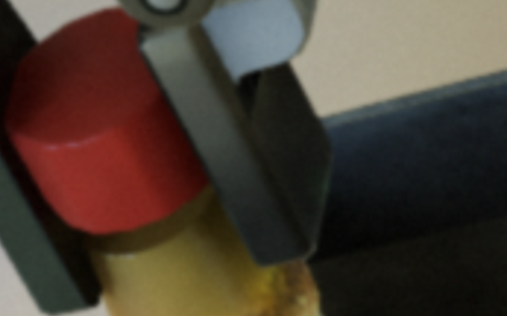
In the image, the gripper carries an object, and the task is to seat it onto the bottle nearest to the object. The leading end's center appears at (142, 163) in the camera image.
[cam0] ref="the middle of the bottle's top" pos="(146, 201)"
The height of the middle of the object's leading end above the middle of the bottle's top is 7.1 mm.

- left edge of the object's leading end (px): (53, 212)
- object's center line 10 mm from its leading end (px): (107, 101)
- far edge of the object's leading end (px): (114, 113)
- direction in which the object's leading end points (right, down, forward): [0.39, 0.70, 0.60]
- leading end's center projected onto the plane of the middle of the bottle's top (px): (165, 206)
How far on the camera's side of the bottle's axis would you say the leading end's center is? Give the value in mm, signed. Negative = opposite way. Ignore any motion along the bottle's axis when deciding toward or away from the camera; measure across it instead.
2.6
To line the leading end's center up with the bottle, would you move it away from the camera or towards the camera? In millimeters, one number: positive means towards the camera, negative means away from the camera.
-2.6
